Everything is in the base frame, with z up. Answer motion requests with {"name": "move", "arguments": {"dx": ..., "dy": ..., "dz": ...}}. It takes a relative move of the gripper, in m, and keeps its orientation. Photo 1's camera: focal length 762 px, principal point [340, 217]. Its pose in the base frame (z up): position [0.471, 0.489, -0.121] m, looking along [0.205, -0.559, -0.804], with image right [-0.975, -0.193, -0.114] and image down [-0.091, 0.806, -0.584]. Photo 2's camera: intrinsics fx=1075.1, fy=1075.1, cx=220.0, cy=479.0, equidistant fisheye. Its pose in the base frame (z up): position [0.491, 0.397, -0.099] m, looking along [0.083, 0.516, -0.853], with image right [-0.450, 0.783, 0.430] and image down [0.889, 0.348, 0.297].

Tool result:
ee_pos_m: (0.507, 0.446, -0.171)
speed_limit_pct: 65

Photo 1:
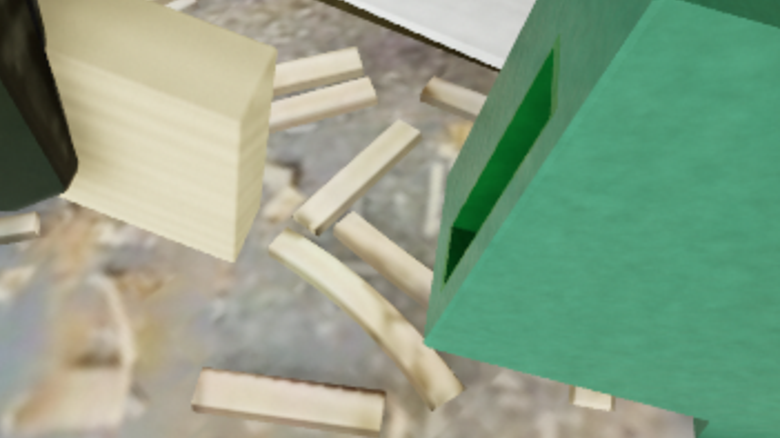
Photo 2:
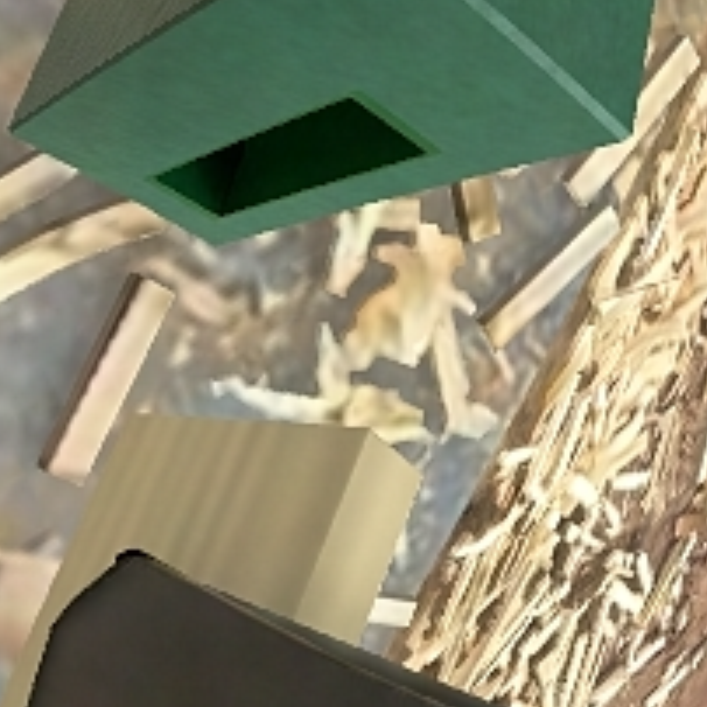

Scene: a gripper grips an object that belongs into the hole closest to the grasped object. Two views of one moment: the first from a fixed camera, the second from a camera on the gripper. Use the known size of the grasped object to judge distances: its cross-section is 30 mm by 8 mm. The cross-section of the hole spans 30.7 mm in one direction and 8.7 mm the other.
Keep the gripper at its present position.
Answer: {"name": "move", "arguments": {"dx": 0.000, "dy": 0.000, "dz": 0.000}}
